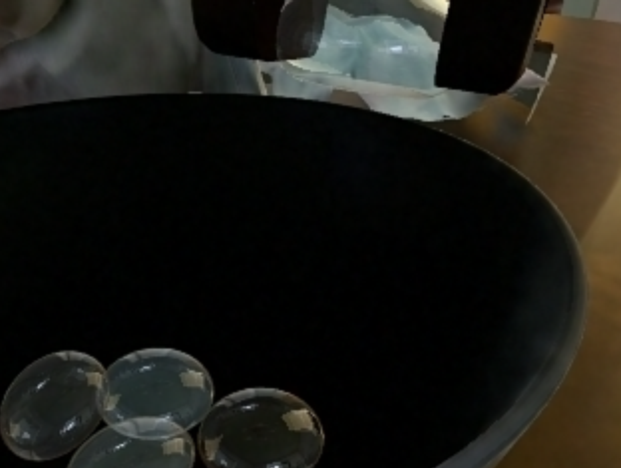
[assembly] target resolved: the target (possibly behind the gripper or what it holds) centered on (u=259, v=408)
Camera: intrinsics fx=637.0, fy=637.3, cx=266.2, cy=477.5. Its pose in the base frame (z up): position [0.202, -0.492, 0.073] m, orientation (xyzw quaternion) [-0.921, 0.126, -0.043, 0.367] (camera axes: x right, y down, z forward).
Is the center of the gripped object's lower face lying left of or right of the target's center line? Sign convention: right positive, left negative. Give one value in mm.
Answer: 11.0
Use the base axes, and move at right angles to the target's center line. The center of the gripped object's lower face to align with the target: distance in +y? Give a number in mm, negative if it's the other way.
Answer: 2.1
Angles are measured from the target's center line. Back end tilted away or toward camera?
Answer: away
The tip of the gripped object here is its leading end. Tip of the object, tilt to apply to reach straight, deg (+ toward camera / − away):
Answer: -10°
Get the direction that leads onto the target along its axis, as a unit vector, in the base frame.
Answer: [0.00, 0.00, -1.00]
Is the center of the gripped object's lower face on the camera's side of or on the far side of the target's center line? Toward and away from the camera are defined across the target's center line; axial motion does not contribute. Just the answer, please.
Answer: far side
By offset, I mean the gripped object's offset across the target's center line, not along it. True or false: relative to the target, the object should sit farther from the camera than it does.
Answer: False
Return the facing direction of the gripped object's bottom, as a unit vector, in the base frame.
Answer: [-0.16, -0.13, -0.98]
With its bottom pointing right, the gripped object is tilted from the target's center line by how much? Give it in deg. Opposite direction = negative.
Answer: -7
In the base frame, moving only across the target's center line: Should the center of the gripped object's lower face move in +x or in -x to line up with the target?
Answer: -x
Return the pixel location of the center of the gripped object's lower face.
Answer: [363, 85]
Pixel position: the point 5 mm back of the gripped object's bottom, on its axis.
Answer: [373, 24]
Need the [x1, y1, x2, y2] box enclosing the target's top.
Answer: [220, 384, 299, 435]
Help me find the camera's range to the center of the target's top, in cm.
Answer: 9.3 cm
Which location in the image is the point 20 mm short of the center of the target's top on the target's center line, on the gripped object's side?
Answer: [256, 284]
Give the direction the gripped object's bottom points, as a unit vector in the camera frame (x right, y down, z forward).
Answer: [-0.11, 0.79, 0.60]
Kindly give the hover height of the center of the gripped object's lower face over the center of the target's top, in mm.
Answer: 41.0 mm
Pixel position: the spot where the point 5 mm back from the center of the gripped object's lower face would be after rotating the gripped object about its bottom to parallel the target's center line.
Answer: [368, 25]
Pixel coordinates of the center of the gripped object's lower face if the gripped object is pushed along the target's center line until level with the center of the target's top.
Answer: [335, 404]
